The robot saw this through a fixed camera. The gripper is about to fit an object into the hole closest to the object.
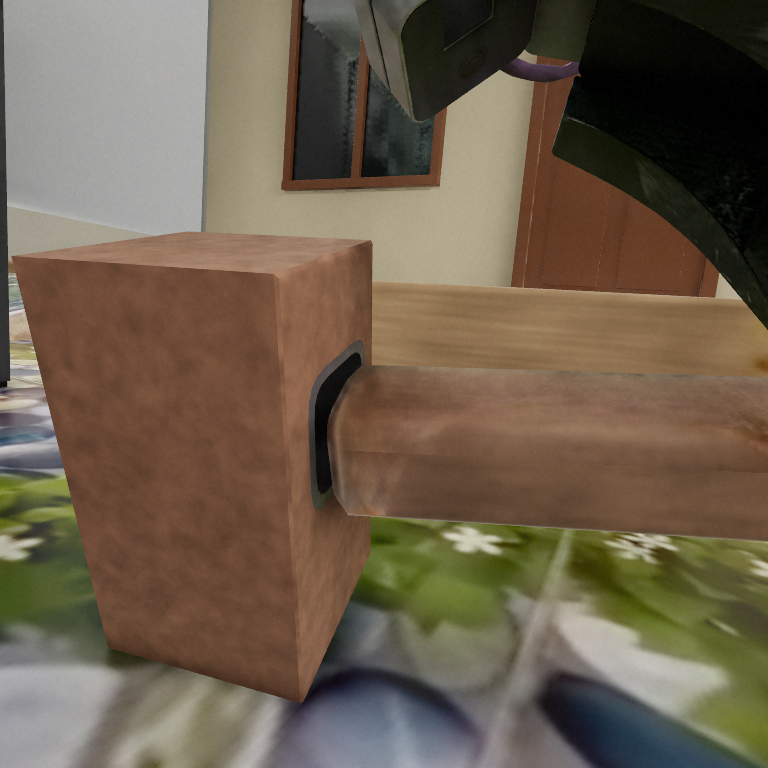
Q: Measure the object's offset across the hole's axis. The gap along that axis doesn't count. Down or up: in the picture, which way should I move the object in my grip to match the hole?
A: up
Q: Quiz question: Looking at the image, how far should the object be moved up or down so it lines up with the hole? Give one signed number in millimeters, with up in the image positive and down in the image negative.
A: +3 mm
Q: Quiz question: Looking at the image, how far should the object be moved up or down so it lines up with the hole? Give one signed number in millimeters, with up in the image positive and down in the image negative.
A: +3 mm
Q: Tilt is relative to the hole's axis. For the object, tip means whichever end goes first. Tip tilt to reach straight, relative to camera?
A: 4° away from the camera.
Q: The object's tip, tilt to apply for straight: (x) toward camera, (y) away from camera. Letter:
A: y
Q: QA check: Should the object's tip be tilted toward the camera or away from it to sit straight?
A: The tip should be tilted 4° away from the camera.
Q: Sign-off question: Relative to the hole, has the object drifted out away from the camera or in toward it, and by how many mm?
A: In toward the camera, 2 mm
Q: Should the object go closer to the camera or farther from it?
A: Farther
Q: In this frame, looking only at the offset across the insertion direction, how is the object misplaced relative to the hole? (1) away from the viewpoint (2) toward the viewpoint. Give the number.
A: 2
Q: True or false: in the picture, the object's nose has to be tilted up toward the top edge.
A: True
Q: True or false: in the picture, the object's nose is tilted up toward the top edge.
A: False
